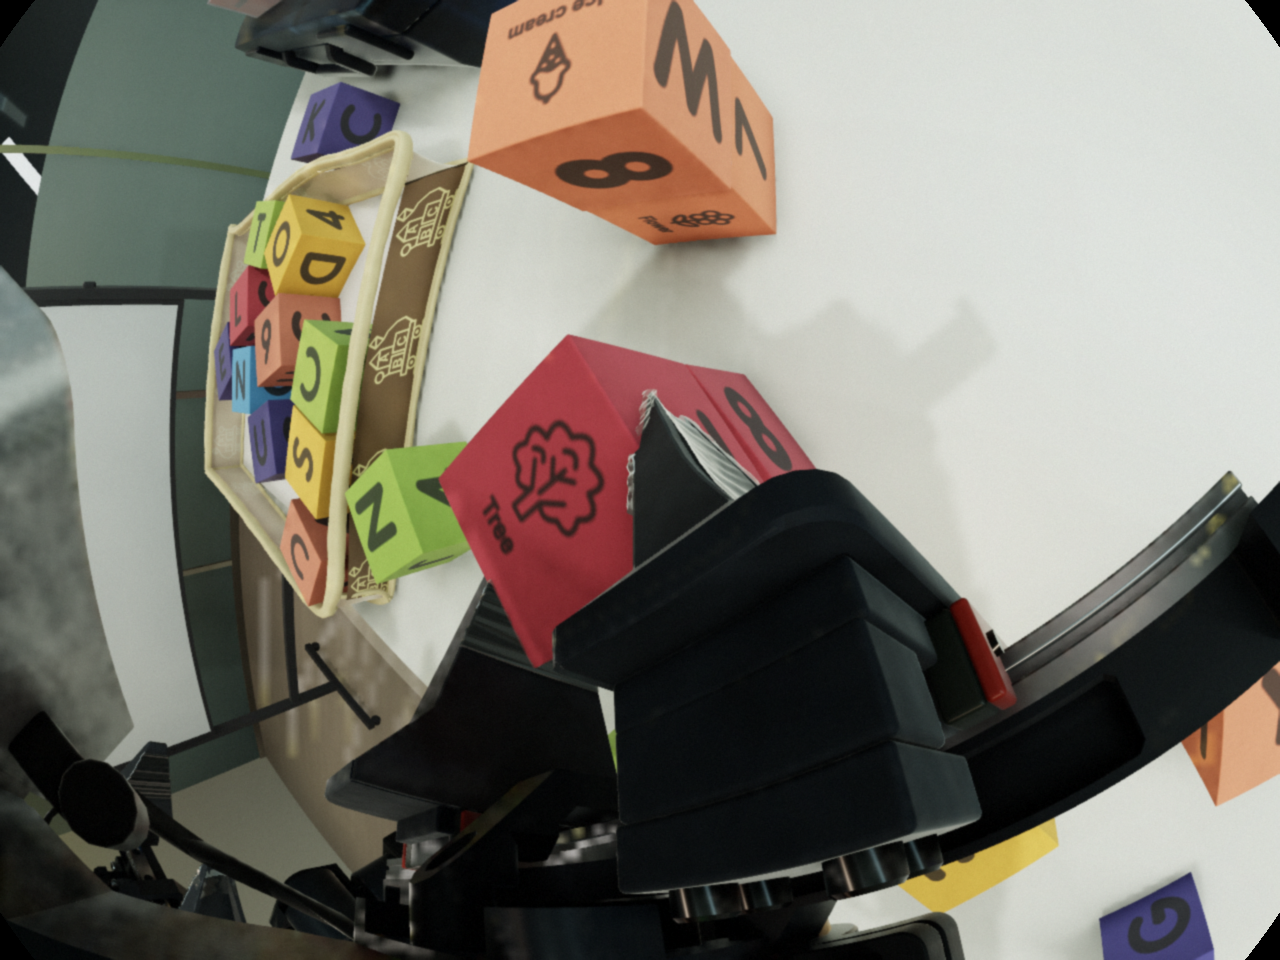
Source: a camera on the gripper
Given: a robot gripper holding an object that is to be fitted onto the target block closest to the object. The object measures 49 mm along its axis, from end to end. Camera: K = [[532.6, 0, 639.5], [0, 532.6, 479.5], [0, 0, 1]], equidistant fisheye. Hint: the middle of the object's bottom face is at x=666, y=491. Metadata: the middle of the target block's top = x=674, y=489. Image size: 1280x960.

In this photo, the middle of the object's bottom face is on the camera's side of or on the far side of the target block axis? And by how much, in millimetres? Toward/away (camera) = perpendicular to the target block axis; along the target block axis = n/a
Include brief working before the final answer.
Leading end at x=666, y=491, target block at x=674, y=489
Gap along the axis ≈ 4.6 mm
Pushed straight on, it lands at x=673, y=488
Its miss has a component of 0.9 px away from the camera
Scale that way ≈ 3.18 px/mm
Offset = 0.9 / 3.18 = 0.3 mm
Answer: 0.3 mm to the far side
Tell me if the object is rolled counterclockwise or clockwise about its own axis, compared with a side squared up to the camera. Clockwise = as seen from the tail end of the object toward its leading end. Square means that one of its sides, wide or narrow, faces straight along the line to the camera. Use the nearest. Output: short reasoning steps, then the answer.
Across its leading end, its midline runs from x=621, y=418 to x=714, y=569
Square to the camera, that would run from x=649, y=402 to x=682, y=579
So it's rolled about 24° counterclockwise
Answer: counterclockwise
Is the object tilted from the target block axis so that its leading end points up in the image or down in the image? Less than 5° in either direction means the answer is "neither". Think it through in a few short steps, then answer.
Leading end at x=666, y=491
30 mm back along its center line: x=602, y=503
If it were straight, that would be at x=604, y=510
The difference has a component of 7.5 px up in the image
At about 4.48 px/mm, that's 7.5 / 4.48 = 1.7 mm
Its tail end leans asin(1.7 / 30) = 3° that way, so its leading end points down in the image
Answer: neither
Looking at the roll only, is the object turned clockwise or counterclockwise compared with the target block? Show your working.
Across its leading end, its midline runs from x=621, y=418 to x=714, y=569
Matched to the target block, that would run from x=618, y=420 to x=716, y=567
So it's rolled about 2° clockwise
Answer: clockwise
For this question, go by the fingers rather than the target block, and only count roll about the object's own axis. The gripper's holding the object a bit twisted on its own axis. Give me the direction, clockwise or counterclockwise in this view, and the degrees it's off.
Clockwise, 2°
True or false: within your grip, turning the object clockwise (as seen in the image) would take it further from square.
True
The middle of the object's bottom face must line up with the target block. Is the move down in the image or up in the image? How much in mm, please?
0.2 mm down
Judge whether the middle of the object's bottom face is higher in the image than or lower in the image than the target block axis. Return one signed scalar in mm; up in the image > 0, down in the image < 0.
+0.2
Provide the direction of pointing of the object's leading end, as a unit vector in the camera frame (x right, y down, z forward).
[0.51, -0.07, 0.85]
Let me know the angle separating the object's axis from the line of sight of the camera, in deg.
29
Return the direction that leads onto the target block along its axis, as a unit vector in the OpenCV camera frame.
[0.50, -0.12, 0.86]
